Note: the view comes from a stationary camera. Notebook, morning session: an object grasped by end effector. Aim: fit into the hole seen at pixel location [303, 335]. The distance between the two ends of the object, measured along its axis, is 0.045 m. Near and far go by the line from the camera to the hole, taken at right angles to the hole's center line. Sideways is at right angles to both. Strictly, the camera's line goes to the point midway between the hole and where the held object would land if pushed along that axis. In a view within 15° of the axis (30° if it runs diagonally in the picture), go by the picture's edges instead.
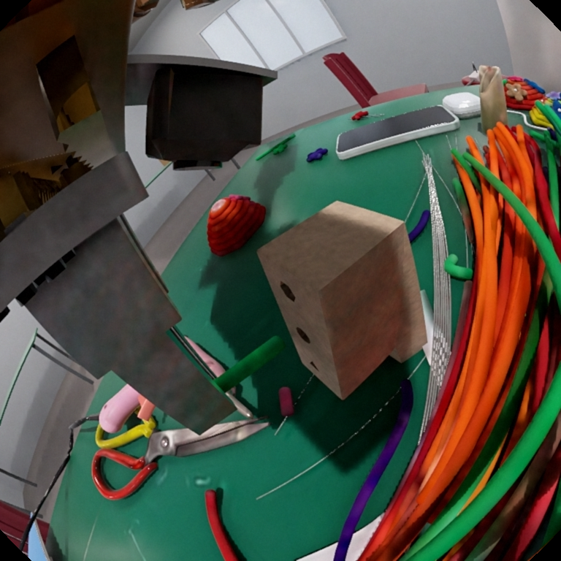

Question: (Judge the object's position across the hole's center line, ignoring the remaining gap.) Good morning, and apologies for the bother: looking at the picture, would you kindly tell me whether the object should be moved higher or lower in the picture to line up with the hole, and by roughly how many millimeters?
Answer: Lower, by 3 mm
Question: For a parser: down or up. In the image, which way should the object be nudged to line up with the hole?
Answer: down
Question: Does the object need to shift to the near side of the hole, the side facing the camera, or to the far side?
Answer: near
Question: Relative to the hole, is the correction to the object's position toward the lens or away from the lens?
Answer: Toward the lens
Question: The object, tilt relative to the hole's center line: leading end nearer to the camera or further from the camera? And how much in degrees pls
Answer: 1° further
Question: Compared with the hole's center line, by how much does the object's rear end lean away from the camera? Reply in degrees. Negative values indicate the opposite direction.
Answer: -1
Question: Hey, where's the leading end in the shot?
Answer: [282, 340]
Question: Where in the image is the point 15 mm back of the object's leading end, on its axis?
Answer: [247, 366]
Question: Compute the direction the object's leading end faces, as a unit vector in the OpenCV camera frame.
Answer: [0.78, -0.54, 0.33]
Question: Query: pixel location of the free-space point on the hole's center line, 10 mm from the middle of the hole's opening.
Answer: [278, 354]
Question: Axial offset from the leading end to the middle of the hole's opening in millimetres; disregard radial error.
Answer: 5 mm
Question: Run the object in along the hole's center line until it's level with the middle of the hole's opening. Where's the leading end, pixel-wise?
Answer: [292, 332]
